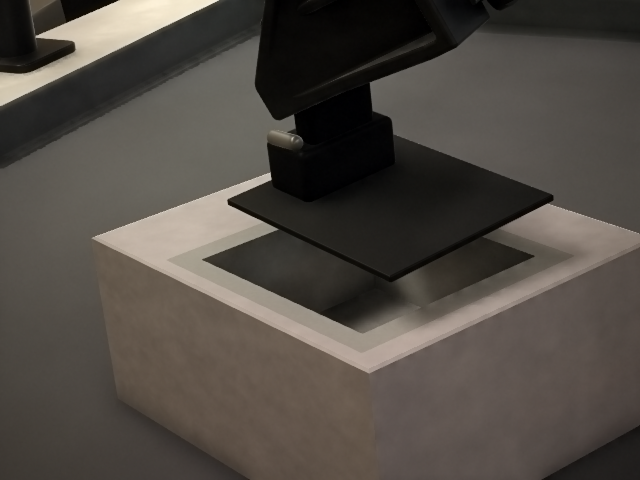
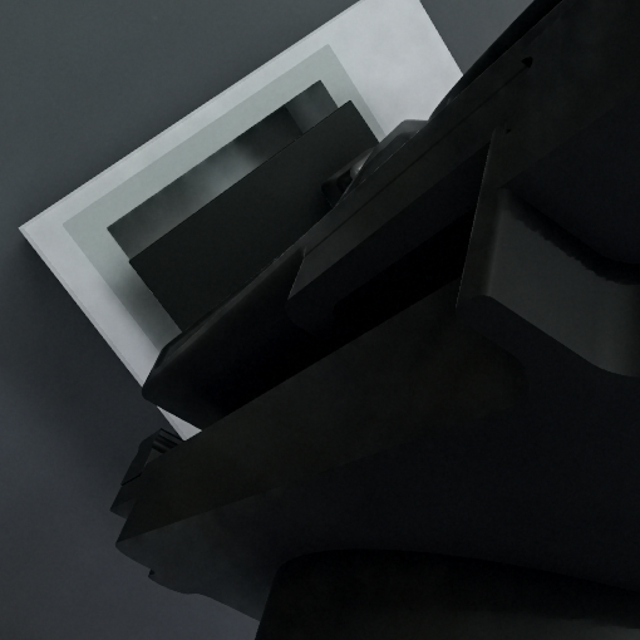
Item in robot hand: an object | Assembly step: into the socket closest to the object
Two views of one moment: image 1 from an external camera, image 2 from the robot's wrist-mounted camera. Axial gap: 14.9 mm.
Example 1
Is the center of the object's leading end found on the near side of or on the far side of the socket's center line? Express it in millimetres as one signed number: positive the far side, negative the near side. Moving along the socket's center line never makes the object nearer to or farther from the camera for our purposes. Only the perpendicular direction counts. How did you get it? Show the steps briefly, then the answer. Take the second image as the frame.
The second image: leading end at [311, 271], socket at [283, 243]
The first image: leading end at [387, 203], socket at [364, 257]
Let g be the gap along the axis, d the offset away from the second image's camera, and s the offset downward in the second image
s ≈ 7.8 mm
In the second image it looks 6.7 mm out along the axis: 0.33 g + 0.94 d - 0.06 s = 6.7
In the first image it looks 14.7 mm out along the axis: 0.92 g + 0.4 d + 0.01 s = 14.7
Solving: g = 14.8 mm, d = 2.4 mm
Answer: +2.4
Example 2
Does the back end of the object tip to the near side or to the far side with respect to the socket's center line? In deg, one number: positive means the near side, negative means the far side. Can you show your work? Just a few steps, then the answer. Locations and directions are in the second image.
If it were straight, the object would be seen about 22° from end-on
It's seen about 17° from end-on
Its back end leans 22 - 17 = 5° to the near side, so its leading end points to the far side
Answer: +5
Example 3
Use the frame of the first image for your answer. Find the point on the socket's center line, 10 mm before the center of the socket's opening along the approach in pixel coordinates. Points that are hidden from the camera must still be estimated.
[361, 225]
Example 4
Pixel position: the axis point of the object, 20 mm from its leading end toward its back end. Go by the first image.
[380, 138]
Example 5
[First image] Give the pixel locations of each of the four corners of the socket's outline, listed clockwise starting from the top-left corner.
[201, 259], [366, 195], [535, 256], [362, 333]
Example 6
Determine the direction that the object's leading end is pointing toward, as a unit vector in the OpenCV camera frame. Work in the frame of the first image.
[0.11, 0.88, 0.46]
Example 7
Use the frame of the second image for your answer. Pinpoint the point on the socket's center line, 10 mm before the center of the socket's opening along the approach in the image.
[295, 242]
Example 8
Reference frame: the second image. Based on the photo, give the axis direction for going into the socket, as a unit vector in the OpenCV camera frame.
[-0.34, 0.00, 0.94]
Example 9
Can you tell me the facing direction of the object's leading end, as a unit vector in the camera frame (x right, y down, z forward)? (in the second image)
[-0.27, 0.01, 0.96]
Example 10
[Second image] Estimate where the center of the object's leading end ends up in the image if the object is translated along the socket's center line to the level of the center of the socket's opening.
[291, 271]
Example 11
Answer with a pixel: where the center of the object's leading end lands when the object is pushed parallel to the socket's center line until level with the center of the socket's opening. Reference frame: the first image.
[391, 251]
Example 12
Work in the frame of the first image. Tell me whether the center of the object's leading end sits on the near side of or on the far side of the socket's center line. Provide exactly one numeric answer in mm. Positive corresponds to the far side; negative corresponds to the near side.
+2.6
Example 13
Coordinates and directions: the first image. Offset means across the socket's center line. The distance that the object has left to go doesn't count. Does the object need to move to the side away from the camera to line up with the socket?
No
